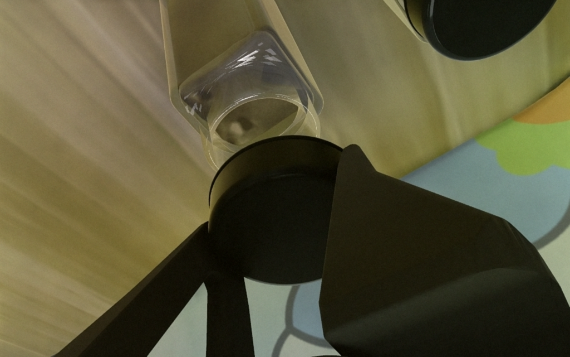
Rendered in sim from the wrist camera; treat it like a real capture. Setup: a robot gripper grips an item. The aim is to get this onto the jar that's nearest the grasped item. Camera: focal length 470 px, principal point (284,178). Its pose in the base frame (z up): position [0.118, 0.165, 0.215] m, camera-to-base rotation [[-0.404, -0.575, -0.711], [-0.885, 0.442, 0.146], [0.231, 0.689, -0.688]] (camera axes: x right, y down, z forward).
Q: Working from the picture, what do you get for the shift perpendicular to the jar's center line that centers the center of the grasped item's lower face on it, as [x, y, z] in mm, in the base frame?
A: [0.3, 1.9, 0.0]
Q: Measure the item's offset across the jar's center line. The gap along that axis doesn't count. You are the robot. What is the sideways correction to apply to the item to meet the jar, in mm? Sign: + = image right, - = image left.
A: -1.9 mm
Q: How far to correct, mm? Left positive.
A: 1.9 mm
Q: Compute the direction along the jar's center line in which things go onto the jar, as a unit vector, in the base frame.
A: [0.00, 0.00, -1.00]
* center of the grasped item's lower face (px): (288,200)
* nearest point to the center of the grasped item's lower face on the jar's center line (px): (282,202)
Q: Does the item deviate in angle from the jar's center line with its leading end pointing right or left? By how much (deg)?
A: right, 8 deg
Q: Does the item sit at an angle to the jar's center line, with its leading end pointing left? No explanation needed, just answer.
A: no
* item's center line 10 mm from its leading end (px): (291,226)
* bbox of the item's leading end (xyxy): [208, 134, 367, 253]
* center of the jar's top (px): (263,142)
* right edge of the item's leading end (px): (366,182)
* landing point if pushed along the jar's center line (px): (269,140)
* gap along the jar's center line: 26.0 mm
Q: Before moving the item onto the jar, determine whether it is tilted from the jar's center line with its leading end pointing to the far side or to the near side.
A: far side
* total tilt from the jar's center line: 11 deg
